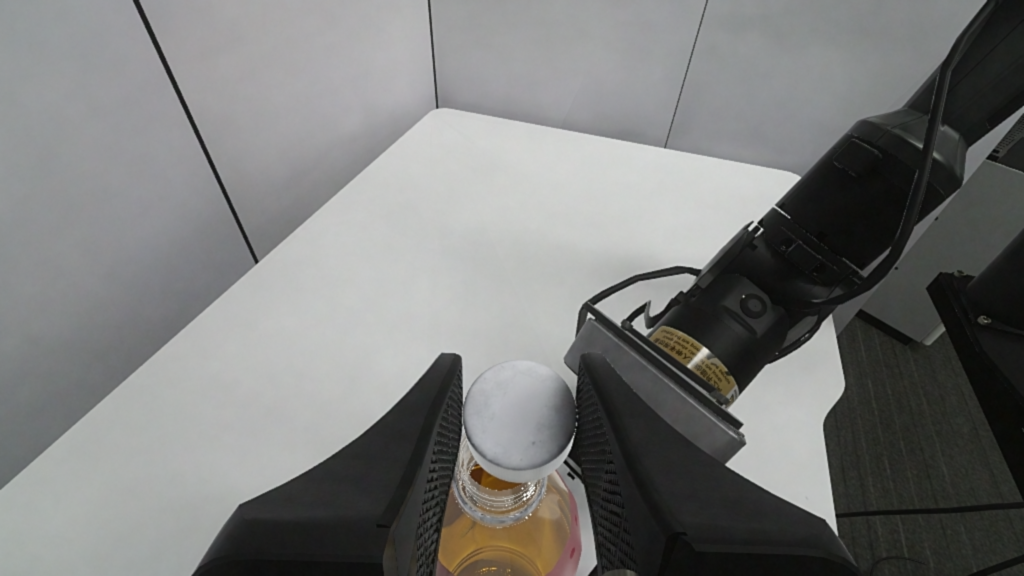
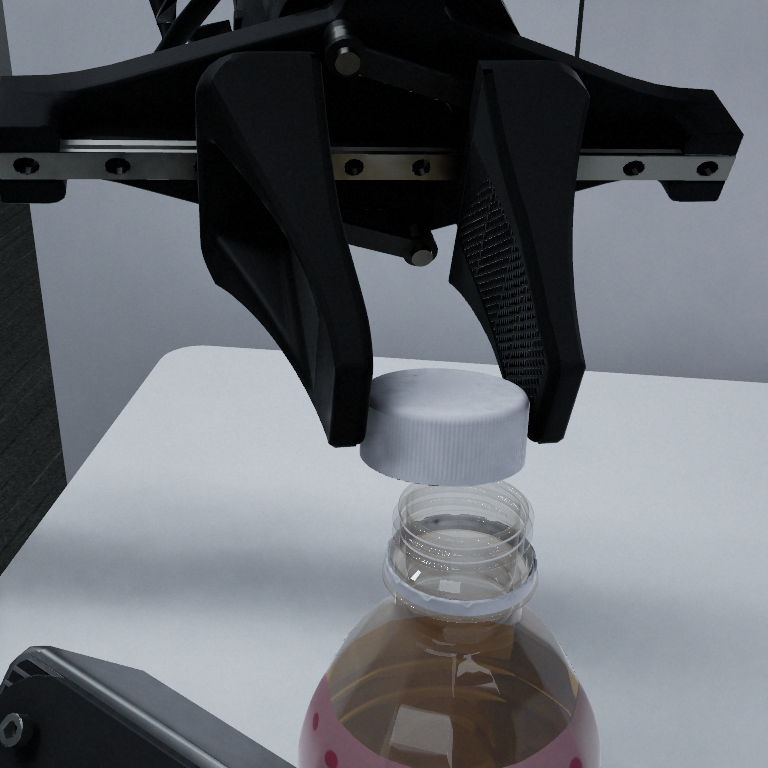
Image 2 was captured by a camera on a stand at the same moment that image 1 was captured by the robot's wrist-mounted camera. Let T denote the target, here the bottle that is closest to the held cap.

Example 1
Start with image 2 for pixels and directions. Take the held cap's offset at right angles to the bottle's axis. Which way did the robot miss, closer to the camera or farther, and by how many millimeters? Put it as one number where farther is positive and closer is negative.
-3.6 mm

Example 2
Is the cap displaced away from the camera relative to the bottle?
No

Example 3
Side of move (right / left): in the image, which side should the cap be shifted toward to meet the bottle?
Right

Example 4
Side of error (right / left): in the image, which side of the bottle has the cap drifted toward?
Left

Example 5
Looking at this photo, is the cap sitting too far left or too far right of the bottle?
It's sitting too far left.

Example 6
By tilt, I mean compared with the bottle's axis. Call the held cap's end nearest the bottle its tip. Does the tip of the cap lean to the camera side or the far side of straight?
It leans to the camera side, by 10°.

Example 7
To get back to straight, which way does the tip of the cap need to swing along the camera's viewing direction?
Away from the camera
